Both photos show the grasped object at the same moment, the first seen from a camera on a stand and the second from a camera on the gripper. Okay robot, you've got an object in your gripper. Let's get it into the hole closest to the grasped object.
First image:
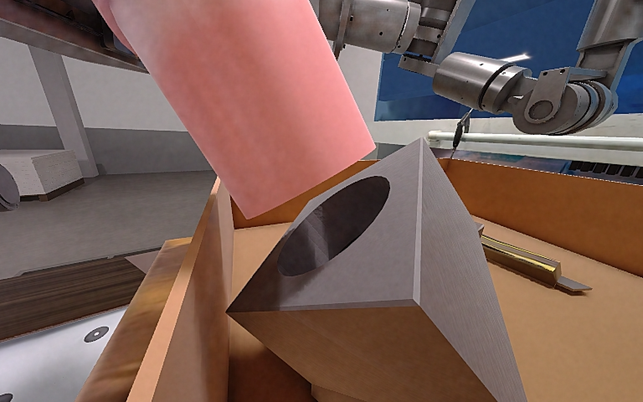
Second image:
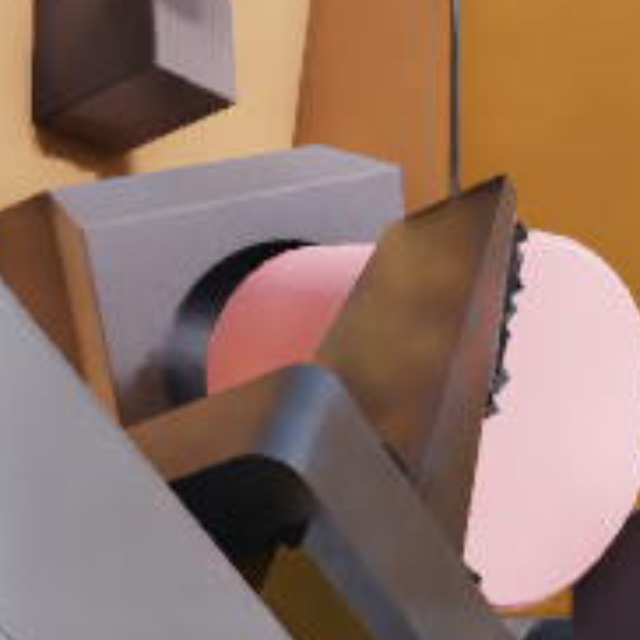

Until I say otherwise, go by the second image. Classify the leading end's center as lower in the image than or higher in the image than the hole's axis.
higher
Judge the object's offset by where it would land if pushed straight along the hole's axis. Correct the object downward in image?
Yes
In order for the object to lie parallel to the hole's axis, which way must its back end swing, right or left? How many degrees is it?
left, 4°
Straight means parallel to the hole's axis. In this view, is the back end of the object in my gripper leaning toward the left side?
No
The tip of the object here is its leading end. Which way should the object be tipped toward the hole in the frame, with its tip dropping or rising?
rising
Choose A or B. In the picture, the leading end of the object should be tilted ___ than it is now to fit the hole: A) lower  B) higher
B
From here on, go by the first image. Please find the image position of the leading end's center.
(310, 181)
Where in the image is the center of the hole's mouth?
(328, 219)
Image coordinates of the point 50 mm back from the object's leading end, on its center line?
(236, 49)
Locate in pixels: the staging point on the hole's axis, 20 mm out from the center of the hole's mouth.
(296, 180)
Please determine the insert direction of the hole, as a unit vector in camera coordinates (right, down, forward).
[0.62, 0.74, 0.24]
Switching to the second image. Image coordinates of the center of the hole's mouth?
(279, 350)
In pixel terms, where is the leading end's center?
(321, 362)
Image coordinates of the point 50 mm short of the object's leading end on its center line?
(450, 397)
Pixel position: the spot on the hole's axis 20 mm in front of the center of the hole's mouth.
(312, 378)
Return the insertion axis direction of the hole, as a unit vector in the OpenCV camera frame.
[-0.53, -0.19, 0.82]
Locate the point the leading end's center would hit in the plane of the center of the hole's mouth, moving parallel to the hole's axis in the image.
(293, 340)
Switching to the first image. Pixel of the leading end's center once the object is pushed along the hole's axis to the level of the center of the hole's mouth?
(337, 213)
